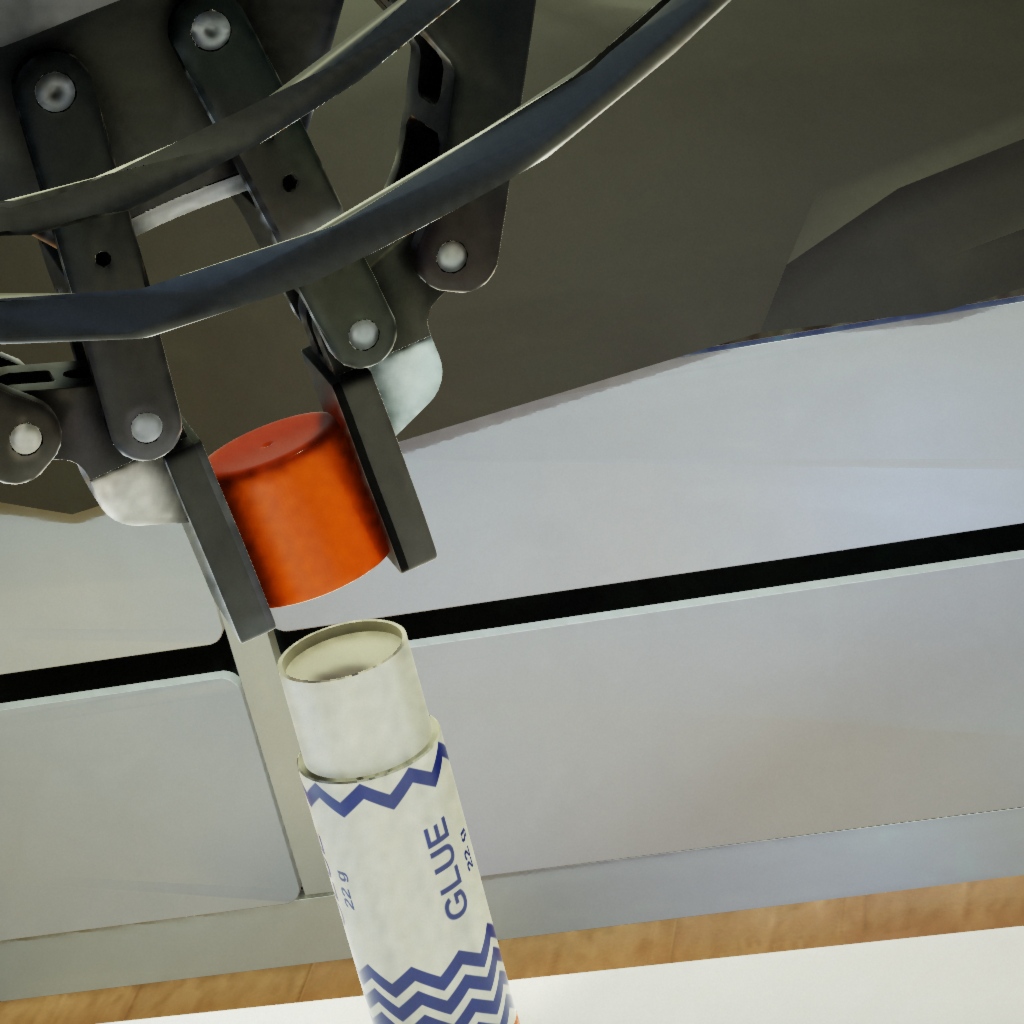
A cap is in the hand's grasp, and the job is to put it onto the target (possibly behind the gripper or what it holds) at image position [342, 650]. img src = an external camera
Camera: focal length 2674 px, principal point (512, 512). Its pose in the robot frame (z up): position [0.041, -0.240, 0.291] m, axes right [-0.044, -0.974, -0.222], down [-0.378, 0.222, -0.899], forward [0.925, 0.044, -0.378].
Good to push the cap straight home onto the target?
Not yet. Swing the cap's top 7° right and 4° to the near side, pivoting on its bottom. Shift the cap 3.0 mm to the far side. Then guide it straight on.
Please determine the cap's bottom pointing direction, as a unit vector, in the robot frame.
[-0.06, -0.12, -0.99]
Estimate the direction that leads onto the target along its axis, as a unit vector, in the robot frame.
[0.00, 0.00, -1.00]
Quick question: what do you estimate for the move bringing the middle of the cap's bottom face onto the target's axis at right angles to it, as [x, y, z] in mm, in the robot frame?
[2.9, 0.4, 0.0]
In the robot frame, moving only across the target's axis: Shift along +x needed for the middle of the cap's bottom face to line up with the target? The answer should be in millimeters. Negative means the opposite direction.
+2.9
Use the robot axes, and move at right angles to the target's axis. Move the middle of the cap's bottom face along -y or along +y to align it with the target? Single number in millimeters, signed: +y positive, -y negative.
+0.4
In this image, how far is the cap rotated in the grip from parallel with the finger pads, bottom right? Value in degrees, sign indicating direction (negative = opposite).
+1
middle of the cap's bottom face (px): (319, 570)
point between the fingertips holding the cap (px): (323, 583)
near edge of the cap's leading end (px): (325, 595)
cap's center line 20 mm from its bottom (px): (276, 467)
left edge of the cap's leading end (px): (246, 600)
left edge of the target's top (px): (277, 668)
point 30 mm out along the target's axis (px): (299, 496)
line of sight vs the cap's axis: 72°
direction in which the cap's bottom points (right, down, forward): [0.34, 0.88, 0.32]
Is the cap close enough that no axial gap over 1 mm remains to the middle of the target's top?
no
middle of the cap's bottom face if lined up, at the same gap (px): (318, 564)
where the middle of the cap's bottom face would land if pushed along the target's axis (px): (343, 657)
